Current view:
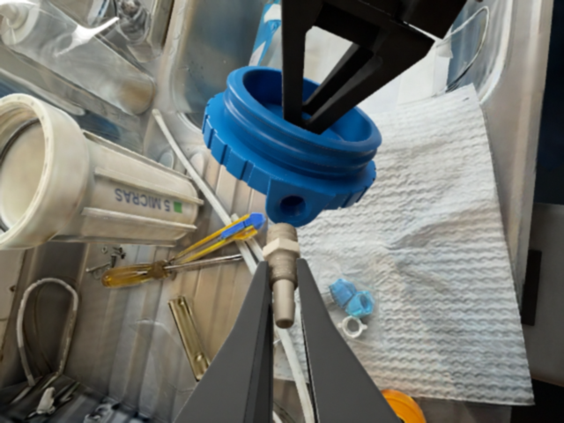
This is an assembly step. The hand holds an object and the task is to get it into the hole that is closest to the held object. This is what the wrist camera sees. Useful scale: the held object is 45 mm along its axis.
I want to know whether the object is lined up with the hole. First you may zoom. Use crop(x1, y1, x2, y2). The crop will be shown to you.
crop(180, 80, 390, 290)
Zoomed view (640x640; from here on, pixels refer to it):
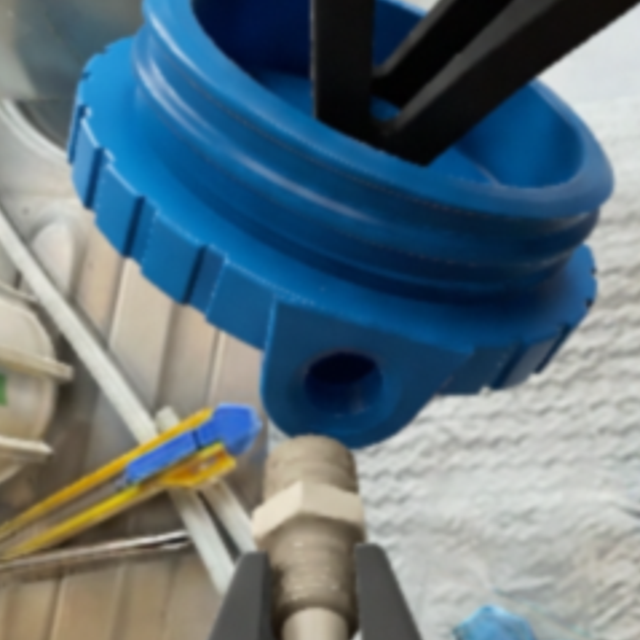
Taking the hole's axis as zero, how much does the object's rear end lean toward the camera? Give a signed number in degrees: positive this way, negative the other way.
4
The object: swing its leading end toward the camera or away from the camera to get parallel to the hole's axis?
Toward
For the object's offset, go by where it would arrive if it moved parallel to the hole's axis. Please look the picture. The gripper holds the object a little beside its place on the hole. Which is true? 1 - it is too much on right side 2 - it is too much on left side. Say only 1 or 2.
2
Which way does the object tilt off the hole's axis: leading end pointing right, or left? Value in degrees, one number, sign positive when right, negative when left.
1
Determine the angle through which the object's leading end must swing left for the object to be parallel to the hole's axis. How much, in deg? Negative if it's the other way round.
1
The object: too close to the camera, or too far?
Too close
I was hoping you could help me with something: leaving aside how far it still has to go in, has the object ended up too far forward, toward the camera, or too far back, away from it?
forward
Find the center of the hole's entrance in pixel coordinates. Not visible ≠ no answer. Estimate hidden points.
(344, 392)
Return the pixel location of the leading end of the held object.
(310, 468)
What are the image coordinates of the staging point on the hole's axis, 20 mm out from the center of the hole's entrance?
(352, 480)
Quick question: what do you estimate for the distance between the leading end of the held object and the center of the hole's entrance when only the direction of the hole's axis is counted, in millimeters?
22.5 mm
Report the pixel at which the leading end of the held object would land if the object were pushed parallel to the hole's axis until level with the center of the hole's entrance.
(305, 369)
